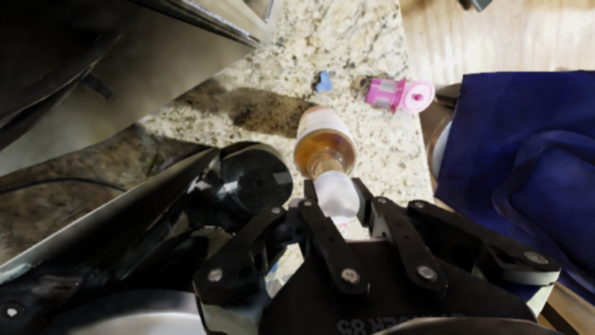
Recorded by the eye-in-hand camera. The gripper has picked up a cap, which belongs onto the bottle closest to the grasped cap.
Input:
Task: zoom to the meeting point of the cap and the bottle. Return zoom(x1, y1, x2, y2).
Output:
zoom(280, 140, 380, 240)
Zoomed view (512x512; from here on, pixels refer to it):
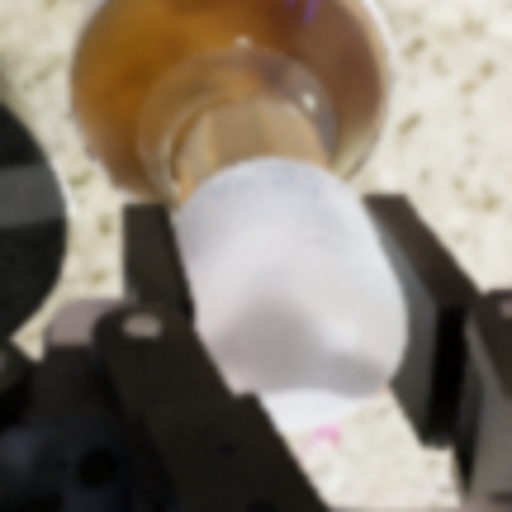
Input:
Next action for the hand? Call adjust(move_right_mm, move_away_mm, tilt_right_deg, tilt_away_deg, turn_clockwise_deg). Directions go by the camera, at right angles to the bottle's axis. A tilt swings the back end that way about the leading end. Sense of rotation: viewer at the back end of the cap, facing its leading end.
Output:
adjust(-0.2, -0.4, -2, 3, 0)
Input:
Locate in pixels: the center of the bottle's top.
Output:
[263, 226]
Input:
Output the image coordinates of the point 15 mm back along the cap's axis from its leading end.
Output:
[282, 302]
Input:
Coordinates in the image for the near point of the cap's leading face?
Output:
[252, 159]
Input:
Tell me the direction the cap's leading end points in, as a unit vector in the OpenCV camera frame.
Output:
[0.04, -0.37, 0.93]
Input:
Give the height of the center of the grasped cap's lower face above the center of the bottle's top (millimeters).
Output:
7.4
